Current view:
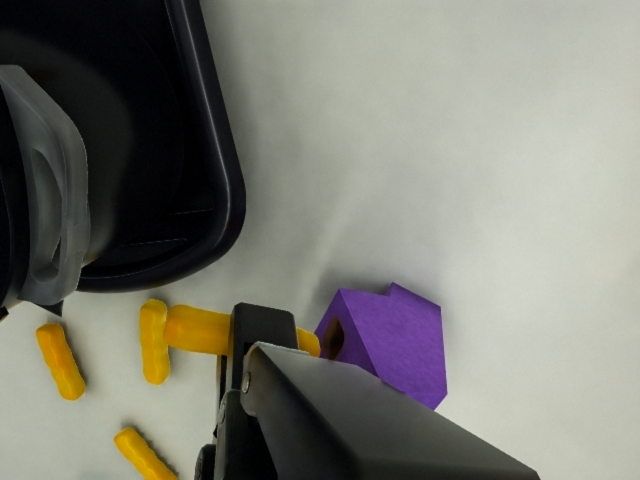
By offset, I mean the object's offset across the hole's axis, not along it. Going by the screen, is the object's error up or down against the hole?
The error is down on the screen.

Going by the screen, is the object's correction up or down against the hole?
The correction is up on the screen.

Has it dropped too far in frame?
Yes

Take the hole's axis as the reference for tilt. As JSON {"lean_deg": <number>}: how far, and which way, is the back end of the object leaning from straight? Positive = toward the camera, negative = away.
{"lean_deg": -5}

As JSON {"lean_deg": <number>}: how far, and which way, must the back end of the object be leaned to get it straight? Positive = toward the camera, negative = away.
{"lean_deg": 5}

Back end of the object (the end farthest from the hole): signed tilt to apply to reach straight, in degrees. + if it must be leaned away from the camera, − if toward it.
-5°

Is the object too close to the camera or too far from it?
Too close

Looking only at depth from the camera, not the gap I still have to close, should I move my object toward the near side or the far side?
Toward the far side.

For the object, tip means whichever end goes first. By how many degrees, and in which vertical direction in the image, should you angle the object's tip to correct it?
4° up

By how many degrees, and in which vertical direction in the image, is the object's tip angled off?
4° down

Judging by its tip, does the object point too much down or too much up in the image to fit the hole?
down
